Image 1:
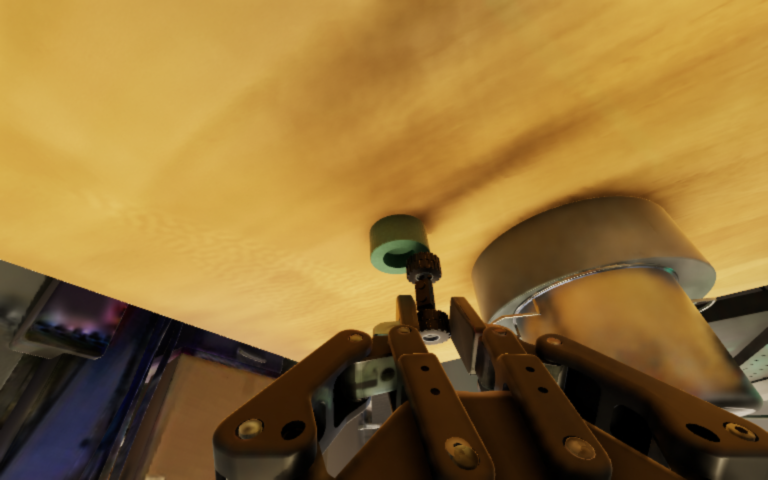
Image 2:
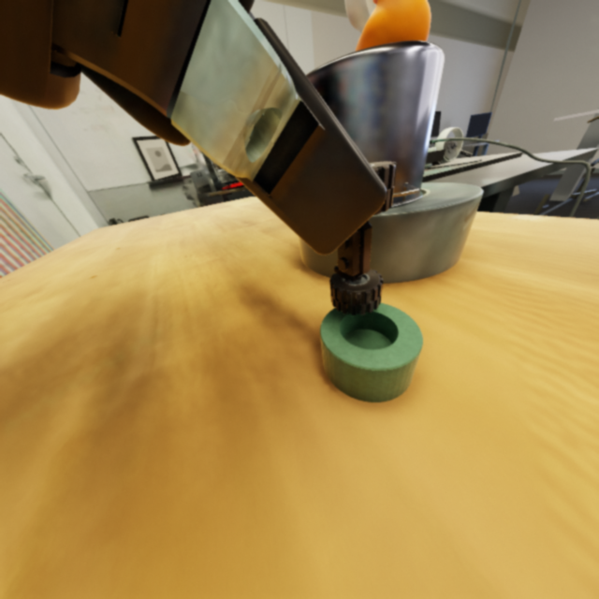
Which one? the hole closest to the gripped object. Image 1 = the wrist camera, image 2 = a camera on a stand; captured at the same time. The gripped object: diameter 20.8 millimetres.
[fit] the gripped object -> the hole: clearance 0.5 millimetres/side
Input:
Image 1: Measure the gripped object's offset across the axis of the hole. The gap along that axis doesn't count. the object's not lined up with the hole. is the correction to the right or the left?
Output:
to the left

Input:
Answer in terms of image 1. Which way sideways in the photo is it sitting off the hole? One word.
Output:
right

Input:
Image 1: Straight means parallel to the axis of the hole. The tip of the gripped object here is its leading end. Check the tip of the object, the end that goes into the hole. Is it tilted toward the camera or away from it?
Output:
Away from it

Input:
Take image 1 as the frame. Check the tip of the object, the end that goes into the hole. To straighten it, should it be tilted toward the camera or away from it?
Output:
Toward the camera

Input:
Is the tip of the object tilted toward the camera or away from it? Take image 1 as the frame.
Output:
away

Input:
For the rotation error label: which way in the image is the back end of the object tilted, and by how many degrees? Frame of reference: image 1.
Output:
Left, 3°

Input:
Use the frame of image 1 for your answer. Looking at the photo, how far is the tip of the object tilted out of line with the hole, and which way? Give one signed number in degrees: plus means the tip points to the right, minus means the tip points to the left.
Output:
3°
